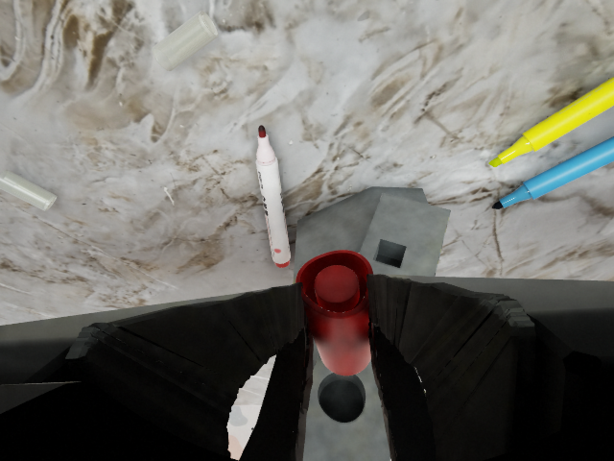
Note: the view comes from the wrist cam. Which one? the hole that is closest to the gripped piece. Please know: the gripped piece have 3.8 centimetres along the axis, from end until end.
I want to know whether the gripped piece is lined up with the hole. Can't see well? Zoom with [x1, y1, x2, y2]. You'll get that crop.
[210, 231, 440, 461]
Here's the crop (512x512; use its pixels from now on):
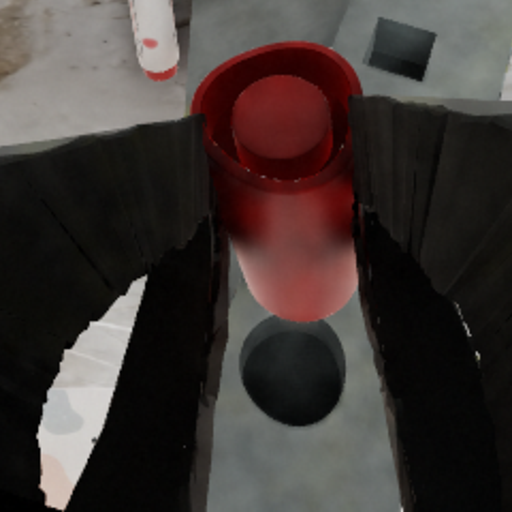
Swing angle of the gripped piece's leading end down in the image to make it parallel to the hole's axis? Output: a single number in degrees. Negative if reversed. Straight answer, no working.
-4
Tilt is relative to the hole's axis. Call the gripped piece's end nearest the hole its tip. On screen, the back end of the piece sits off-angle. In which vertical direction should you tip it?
Down
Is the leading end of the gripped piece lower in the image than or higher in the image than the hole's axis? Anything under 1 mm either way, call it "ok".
ok
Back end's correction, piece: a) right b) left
a
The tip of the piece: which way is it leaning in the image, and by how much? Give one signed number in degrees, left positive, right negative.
-4°
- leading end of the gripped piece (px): (301, 262)
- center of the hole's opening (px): (293, 365)
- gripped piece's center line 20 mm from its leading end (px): (291, 192)
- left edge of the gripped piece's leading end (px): (243, 264)
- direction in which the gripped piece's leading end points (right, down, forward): [0.14, 0.64, 0.75]
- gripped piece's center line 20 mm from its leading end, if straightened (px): (305, 203)
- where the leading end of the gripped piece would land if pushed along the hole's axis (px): (294, 367)
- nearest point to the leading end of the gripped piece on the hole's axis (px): (300, 259)
